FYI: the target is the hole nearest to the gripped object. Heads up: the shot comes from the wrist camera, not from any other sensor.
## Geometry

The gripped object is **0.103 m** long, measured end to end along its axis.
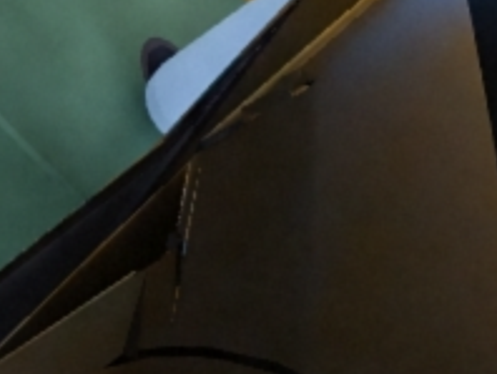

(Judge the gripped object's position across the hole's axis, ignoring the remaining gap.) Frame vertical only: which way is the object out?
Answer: Toward the bottom
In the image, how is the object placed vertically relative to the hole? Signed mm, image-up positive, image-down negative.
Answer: -3.4 mm
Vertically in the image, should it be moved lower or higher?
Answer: Higher
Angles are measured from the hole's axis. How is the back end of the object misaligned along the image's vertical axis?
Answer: Tilted up
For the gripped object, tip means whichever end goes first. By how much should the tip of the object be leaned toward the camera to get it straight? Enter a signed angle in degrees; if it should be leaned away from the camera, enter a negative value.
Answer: 9.2°
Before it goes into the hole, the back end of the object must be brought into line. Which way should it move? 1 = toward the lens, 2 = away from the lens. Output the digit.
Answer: 2
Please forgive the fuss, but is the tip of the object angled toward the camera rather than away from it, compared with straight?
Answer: No
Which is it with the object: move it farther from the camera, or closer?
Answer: Move it farther from the camera, 8.7 mm.
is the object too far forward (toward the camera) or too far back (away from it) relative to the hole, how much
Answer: too far forward, 8.7 mm
